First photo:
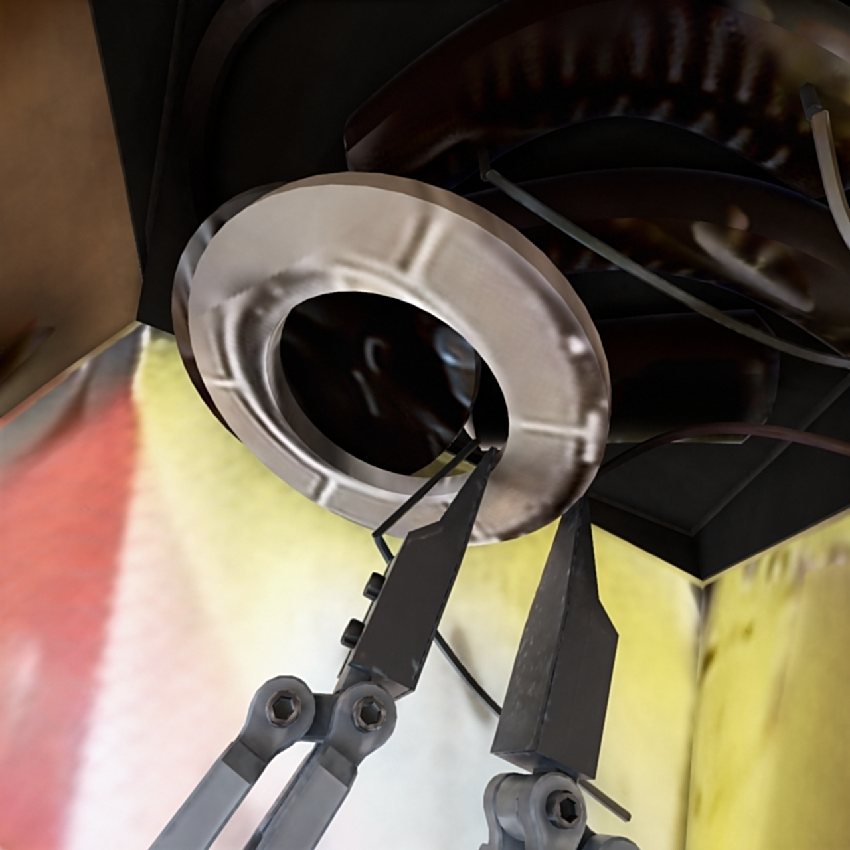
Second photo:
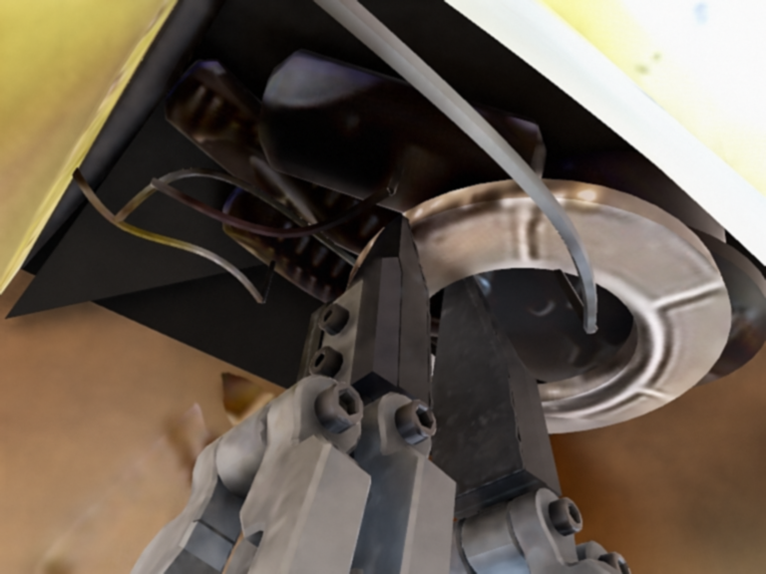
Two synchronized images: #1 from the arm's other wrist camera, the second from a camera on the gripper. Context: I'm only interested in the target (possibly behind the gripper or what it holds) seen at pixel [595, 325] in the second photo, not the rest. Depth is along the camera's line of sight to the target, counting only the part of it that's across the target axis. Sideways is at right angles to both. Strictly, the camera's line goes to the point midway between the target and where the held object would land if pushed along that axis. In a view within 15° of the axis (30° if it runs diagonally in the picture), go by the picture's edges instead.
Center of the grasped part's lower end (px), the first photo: (392, 390)
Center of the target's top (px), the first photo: (317, 359)
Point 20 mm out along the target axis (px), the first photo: (285, 394)
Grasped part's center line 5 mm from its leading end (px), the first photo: (384, 403)
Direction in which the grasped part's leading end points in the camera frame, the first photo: [0.32, -0.65, 0.69]
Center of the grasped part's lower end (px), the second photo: (518, 326)
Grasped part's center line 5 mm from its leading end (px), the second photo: (518, 339)
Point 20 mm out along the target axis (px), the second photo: (590, 382)
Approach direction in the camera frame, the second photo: [0.29, -0.78, 0.55]
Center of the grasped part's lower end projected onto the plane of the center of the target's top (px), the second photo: (524, 292)
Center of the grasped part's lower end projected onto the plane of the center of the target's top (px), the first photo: (405, 368)
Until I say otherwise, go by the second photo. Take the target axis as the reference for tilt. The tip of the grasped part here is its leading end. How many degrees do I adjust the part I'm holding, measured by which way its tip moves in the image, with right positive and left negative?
9°
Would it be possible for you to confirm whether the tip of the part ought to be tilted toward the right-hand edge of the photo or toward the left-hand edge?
It ought to be tilted toward the right-hand edge.
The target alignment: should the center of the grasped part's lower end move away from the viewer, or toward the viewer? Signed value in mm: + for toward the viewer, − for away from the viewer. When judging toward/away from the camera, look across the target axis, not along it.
-13
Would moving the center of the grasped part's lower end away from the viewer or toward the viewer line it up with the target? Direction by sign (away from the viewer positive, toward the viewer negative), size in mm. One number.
13
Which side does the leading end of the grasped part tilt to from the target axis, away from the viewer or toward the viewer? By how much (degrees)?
Away, 6°
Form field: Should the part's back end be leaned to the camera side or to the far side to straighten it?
The back end should be leaned 6° to the far side.
